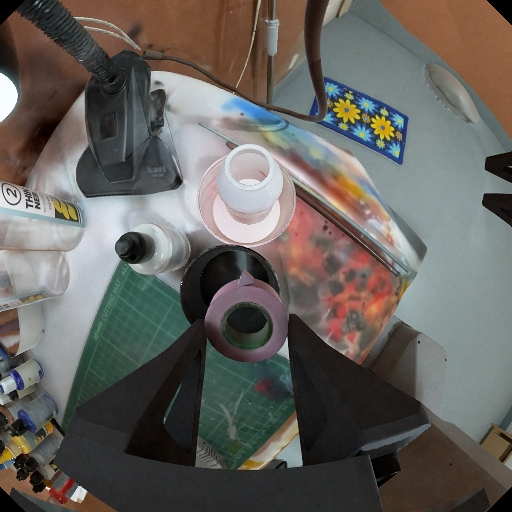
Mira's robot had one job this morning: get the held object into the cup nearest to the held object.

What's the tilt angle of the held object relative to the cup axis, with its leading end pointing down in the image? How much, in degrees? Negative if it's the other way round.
-4

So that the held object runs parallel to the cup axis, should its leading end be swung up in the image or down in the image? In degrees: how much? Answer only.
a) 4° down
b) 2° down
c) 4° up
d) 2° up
a

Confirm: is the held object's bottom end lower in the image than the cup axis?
Yes

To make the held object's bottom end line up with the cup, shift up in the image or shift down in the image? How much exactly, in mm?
Up, 7.5 mm
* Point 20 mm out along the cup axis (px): (226, 302)
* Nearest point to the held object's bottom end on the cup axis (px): (227, 301)
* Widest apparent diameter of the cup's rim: 99 px
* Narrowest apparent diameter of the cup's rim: 96 px

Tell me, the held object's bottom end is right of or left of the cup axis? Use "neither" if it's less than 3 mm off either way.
Right

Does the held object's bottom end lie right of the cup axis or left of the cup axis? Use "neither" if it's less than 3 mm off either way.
Right
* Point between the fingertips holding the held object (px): (246, 326)
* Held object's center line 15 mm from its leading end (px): (246, 324)
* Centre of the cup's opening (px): (229, 296)
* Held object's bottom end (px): (246, 314)
